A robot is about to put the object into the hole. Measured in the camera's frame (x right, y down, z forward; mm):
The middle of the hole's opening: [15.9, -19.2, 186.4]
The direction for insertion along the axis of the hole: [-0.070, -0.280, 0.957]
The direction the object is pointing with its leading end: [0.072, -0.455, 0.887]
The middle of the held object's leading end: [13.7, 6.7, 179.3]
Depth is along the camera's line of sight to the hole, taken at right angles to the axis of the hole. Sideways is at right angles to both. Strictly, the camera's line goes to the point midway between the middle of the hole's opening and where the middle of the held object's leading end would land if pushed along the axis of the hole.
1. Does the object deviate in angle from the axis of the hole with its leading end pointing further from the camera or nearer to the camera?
nearer
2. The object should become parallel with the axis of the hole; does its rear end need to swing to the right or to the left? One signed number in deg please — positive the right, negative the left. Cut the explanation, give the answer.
12.6
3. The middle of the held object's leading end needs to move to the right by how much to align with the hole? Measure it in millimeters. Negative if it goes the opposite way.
14.5
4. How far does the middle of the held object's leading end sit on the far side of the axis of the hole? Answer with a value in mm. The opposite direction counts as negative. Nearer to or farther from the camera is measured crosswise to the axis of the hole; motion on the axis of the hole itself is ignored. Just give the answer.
17.9
